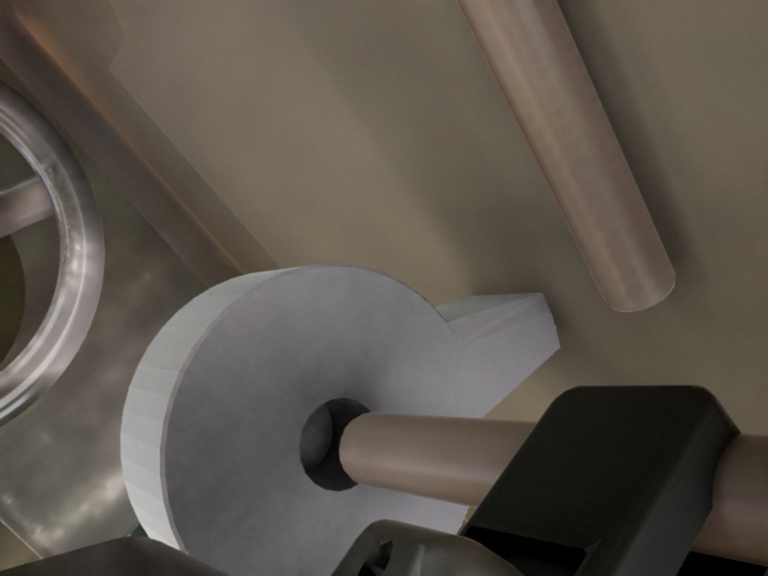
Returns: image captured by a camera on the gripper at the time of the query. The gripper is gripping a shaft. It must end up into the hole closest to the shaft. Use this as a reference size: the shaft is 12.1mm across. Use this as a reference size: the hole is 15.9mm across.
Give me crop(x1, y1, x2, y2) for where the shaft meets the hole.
crop(210, 256, 530, 576)
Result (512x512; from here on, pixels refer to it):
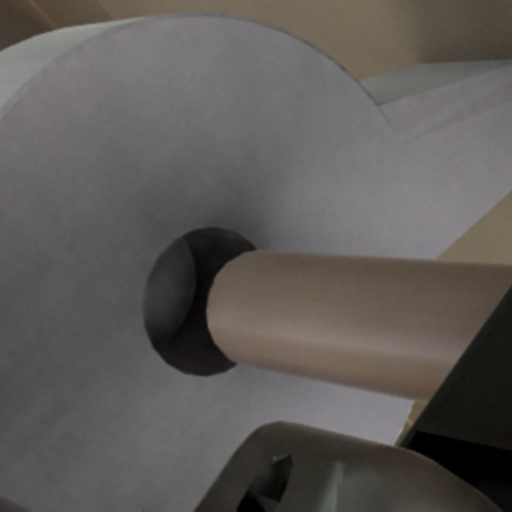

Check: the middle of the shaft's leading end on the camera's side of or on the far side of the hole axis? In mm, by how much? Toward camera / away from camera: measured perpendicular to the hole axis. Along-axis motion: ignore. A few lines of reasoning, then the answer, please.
Leading end at (253, 308), hole at (209, 301)
Gap along the axis ≈ 5.9 mm
Pushed straight in, it lands at (225, 301)
Its miss has a component of 15.4 px away from the camera
Scale that way ≈ 7.97 px/mm
Offset = 15.4 / 7.97 = 1.9 mm
Answer: far side, 1.9 mm

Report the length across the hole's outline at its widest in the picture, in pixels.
150 px

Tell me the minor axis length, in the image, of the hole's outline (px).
127 px

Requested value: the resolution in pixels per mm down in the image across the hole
9.4

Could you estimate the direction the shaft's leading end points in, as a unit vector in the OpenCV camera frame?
[-0.53, 0.10, 0.84]

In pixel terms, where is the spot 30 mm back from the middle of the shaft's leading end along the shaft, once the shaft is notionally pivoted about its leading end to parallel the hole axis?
(430, 351)
